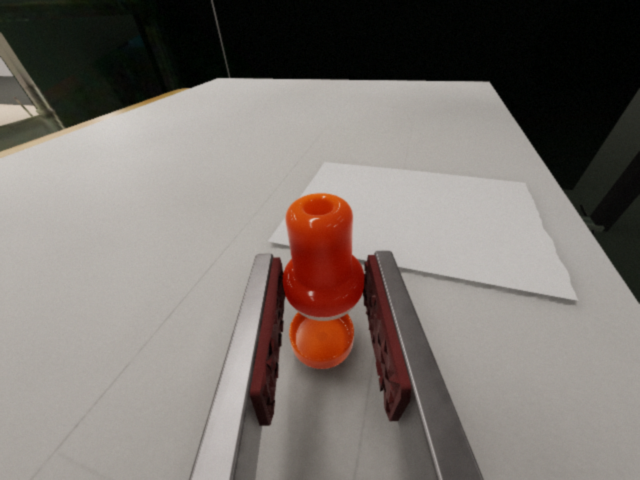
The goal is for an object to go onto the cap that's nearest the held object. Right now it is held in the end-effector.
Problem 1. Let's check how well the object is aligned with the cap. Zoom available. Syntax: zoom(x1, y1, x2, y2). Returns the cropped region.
zoom(180, 130, 420, 370)
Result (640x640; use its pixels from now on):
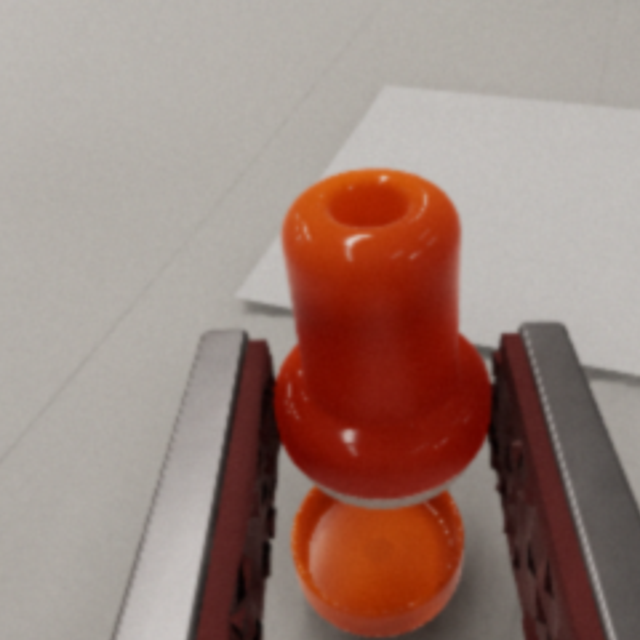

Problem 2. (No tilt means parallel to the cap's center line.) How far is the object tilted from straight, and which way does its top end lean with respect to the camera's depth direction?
2 degrees, top end away from the camera

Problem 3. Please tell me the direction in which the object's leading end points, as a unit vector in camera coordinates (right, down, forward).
[0.06, 0.77, 0.63]

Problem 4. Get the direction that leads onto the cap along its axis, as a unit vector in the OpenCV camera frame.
[0.05, 0.75, 0.66]

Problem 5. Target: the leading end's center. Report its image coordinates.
(385, 439)

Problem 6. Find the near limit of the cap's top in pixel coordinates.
(382, 617)

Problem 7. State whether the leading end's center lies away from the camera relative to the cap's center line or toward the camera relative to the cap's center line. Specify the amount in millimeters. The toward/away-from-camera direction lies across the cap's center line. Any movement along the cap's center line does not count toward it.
Away, 0.2 mm

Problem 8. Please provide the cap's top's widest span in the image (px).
174 px

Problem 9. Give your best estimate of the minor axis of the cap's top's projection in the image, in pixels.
157 px

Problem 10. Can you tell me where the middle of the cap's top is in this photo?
(377, 530)

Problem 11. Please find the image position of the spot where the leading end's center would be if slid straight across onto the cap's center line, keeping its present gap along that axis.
(370, 441)

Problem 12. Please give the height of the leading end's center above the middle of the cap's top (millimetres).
21.0 mm
